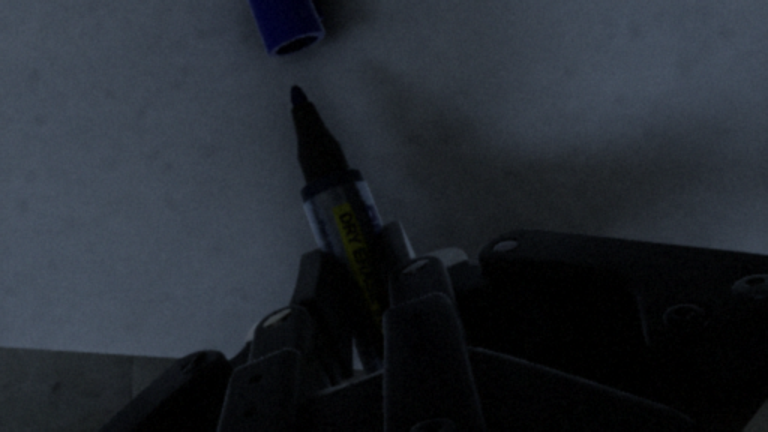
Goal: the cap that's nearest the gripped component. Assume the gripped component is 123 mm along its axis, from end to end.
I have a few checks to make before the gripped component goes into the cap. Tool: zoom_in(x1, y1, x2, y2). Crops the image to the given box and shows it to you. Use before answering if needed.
zoom_in(170, 0, 390, 220)
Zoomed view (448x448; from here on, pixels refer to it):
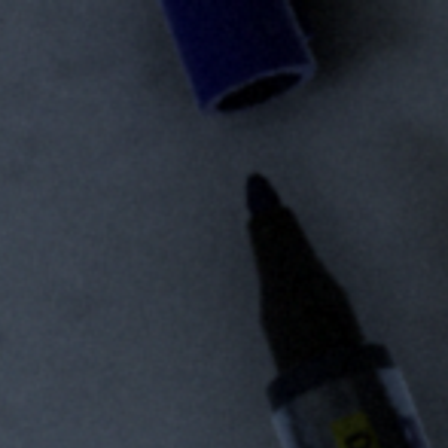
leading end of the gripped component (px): (252, 174)
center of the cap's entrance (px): (258, 91)
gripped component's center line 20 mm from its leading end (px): (301, 301)
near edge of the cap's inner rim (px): (254, 80)
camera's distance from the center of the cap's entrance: 19.6 cm
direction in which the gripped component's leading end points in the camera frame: [-0.36, -0.92, 0.17]
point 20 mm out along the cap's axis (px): (309, 218)
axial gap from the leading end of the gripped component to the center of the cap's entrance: 12.7 mm
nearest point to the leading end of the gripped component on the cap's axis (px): (291, 172)

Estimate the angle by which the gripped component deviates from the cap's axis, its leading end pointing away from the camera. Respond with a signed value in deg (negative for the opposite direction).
13

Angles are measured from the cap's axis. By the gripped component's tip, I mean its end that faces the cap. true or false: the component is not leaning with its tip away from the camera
false

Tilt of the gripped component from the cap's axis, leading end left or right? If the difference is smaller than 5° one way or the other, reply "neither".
neither

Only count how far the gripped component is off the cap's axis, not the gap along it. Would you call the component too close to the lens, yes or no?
Yes
